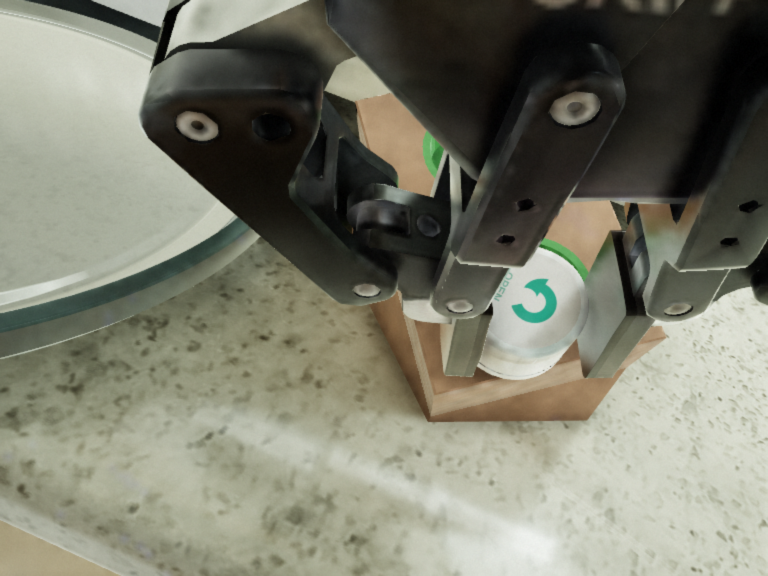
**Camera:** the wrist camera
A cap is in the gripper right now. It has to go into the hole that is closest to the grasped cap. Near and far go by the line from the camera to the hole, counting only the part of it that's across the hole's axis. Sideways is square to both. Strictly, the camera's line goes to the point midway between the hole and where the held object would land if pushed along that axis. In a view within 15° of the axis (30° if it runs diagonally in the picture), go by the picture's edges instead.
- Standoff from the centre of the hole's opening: 6.2 mm
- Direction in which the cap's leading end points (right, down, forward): [0.02, 0.36, 0.93]
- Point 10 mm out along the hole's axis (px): [536, 278]
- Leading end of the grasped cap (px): [511, 326]
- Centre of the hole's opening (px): [529, 291]
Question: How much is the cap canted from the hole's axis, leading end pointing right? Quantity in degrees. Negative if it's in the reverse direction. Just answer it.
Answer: -0.8
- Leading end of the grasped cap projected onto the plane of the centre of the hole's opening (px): [508, 332]
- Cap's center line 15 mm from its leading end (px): [521, 308]
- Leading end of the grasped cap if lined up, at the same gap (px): [533, 283]
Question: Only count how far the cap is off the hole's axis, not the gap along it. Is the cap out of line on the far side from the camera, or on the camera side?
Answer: On the camera side, 14.5 mm.
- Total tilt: 1.1°
